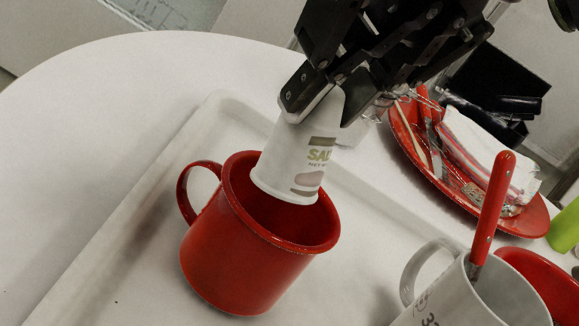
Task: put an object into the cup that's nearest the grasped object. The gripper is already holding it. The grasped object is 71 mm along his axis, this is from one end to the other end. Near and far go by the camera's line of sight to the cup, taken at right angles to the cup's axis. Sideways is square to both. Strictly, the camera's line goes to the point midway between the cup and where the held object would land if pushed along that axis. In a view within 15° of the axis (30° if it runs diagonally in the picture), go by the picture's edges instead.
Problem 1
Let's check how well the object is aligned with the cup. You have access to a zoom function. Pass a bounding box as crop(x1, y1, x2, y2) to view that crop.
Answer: crop(120, 46, 400, 326)
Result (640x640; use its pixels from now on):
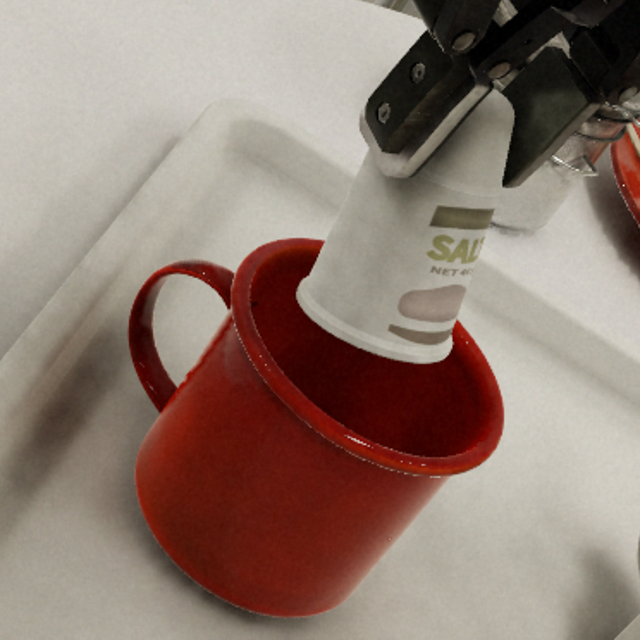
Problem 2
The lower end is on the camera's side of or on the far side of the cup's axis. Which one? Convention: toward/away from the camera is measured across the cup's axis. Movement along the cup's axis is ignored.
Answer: camera's side
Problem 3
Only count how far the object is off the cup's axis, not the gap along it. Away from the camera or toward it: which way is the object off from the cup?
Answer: toward
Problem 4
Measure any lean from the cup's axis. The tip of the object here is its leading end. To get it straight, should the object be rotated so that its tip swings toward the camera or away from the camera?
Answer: Away from the camera
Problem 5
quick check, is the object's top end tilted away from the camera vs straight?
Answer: yes
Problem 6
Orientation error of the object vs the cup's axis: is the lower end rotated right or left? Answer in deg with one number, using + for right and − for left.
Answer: 13
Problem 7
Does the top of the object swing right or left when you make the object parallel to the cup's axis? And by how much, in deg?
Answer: right, 13°
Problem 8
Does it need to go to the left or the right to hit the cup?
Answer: right
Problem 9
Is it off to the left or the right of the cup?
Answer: left
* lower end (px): [373, 321]
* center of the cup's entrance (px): [377, 347]
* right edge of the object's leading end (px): [448, 355]
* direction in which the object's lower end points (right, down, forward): [-0.36, 0.88, 0.31]
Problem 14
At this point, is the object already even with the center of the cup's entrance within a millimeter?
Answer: no
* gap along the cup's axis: 15.3 mm
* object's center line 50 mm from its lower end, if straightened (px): [470, 188]
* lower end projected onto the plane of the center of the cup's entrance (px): [345, 359]
